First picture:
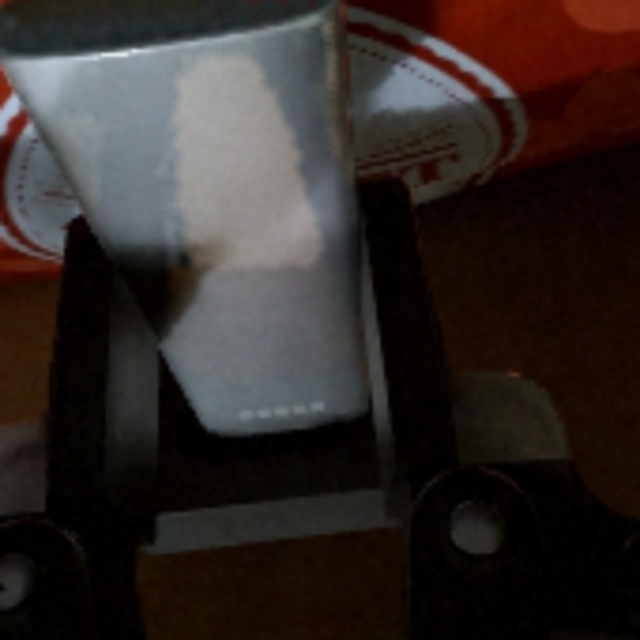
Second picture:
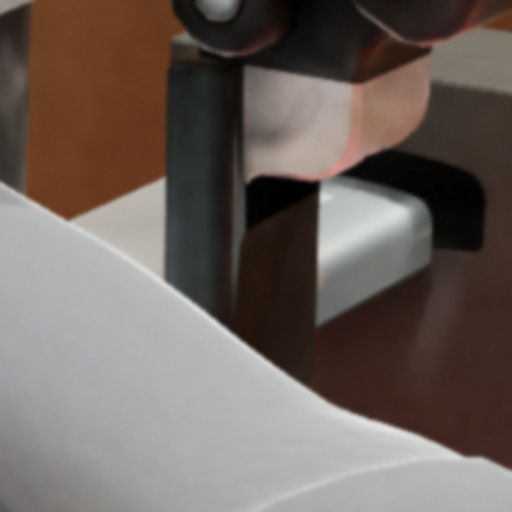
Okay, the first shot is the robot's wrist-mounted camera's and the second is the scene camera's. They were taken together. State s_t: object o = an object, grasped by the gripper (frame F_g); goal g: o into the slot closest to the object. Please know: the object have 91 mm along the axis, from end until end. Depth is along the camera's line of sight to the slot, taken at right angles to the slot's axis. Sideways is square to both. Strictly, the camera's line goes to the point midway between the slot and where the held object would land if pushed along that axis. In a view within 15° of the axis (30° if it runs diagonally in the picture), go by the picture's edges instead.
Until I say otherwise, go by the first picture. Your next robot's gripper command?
Move the object 0.005 m to the left and 0.001 m nearer to the camera. Then push it straight in.
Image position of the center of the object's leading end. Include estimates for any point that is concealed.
(286, 405)
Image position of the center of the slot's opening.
(263, 426)
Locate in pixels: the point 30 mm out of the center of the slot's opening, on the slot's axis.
(232, 354)
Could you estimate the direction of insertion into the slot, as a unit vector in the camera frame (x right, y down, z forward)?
[0.11, 0.53, 0.84]
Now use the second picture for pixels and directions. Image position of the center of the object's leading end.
(310, 211)
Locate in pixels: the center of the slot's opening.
(355, 190)
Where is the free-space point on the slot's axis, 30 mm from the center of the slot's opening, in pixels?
(229, 259)
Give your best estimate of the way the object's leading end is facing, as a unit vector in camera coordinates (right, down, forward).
[0.40, -0.28, 0.87]
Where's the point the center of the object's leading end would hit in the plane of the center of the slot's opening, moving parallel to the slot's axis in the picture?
(317, 207)
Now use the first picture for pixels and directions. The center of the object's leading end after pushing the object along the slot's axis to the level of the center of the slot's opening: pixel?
(287, 409)
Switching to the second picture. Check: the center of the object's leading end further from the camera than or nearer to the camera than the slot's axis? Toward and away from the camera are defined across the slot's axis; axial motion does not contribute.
Further
